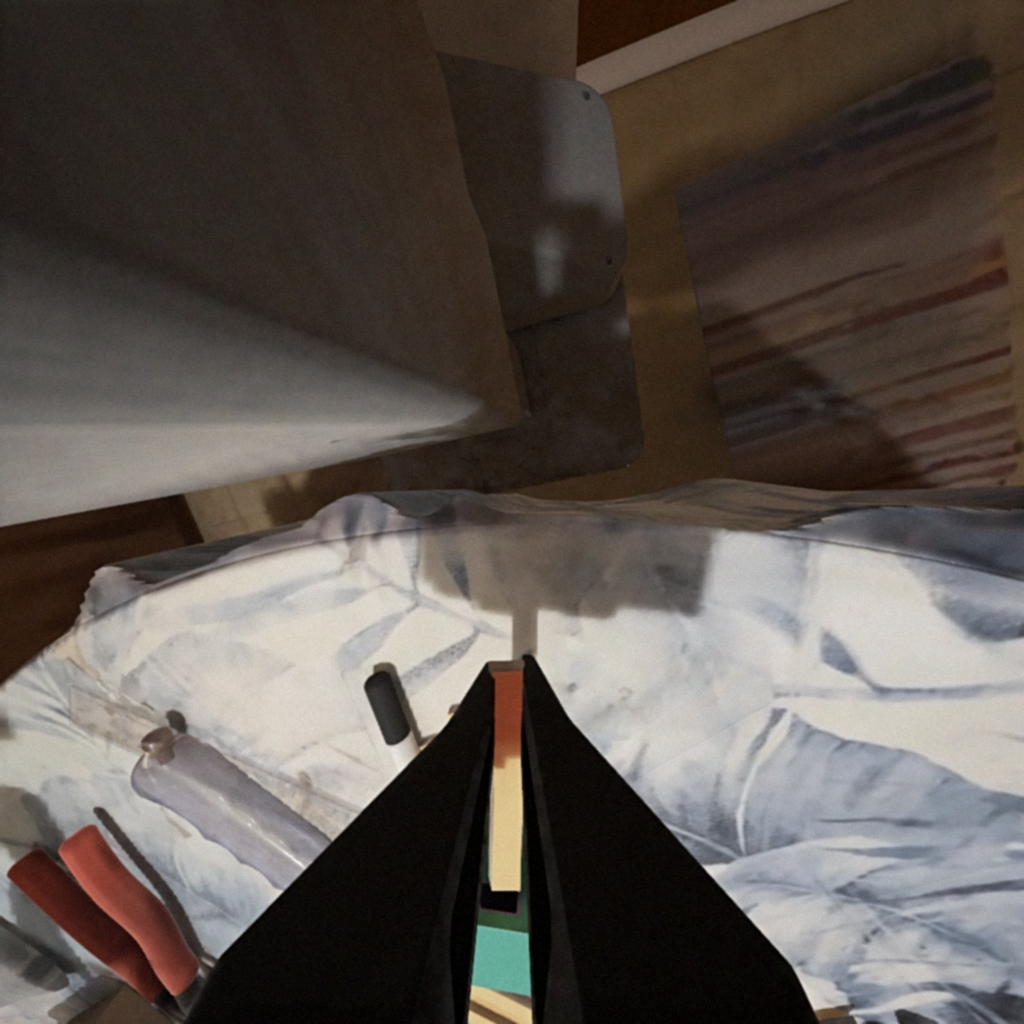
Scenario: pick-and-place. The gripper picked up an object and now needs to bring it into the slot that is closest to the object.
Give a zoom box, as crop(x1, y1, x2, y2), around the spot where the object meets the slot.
crop(410, 770, 600, 960)
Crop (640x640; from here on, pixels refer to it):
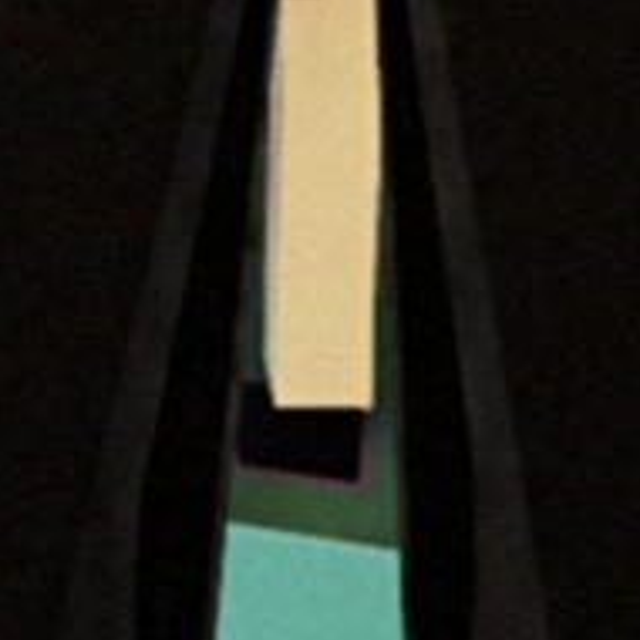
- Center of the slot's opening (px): [294, 429]
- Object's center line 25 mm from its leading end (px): [318, 227]
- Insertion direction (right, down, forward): [0.00, 0.97, 0.24]
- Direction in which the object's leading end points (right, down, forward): [-0.01, 0.94, 0.33]
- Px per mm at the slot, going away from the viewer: 12.8
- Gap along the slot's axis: 1.9 mm
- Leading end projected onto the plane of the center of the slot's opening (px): [317, 396]

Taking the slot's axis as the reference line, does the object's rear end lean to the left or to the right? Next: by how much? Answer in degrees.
0.3 degrees right

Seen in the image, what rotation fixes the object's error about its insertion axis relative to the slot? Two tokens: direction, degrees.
clockwise 6.4

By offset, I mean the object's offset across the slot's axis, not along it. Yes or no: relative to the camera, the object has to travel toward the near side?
Yes

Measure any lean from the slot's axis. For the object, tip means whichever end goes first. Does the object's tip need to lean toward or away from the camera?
It needs to lean toward the camera.
